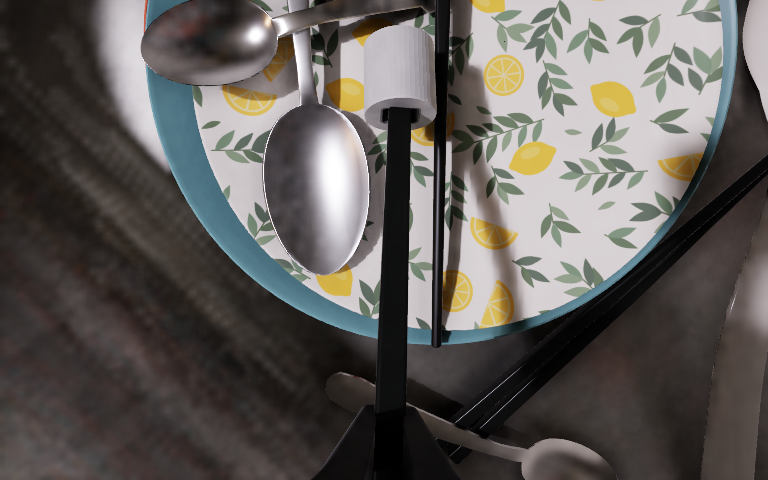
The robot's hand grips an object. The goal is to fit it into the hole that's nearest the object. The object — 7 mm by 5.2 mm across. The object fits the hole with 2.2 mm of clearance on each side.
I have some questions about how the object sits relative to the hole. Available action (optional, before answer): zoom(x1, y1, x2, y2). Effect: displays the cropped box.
zoom(350, 70, 470, 190)
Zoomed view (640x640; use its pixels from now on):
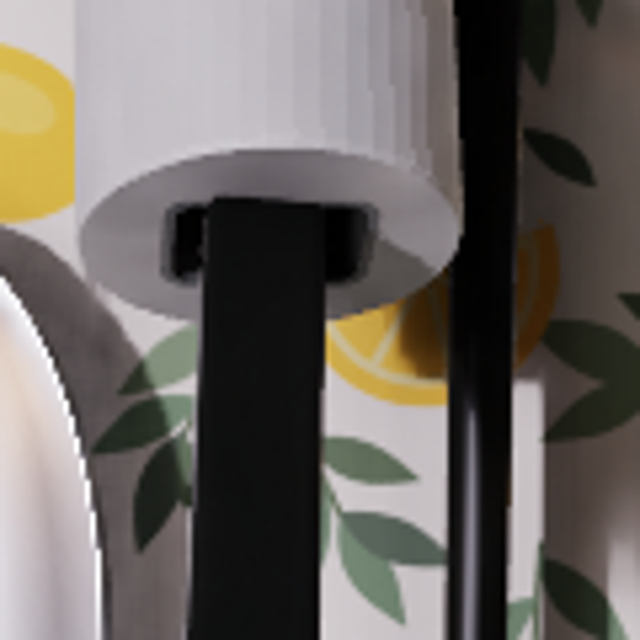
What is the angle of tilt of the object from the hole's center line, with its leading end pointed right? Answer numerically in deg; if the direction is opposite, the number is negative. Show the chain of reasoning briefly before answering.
Leading end at x=264, y=222
20 mm back along its center line: x=255, y=508
If it were straight, that would be at x=272, y=548
The difference has a component of 15.9 px left
At about 18.04 px/mm, that's 15.9 / 18.04 = 0.9 mm
Its tail end leans asin(0.9 / 20) = 3° that way, so its leading end points right
Final answer: 3
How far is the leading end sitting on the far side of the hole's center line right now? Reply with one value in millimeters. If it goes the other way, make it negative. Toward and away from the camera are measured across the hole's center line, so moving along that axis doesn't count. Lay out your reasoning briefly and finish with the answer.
Leading end at x=264, y=222, hole at x=268, y=245
Gap along the axis ≈ 0.7 mm
Pushed straight in, it lands at x=264, y=211
Its miss has a component of 34.2 px towards the camera
Scale that way ≈ 8.14 px/mm
Offset = 34.2 / 8.14 = 4.2 mm
Final answer: -4.2
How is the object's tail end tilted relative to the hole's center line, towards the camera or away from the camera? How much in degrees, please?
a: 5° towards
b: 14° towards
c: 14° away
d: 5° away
b
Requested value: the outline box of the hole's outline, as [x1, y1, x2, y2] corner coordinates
[170, 205, 372, 282]
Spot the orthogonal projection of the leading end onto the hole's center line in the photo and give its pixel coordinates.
x=268, y=256
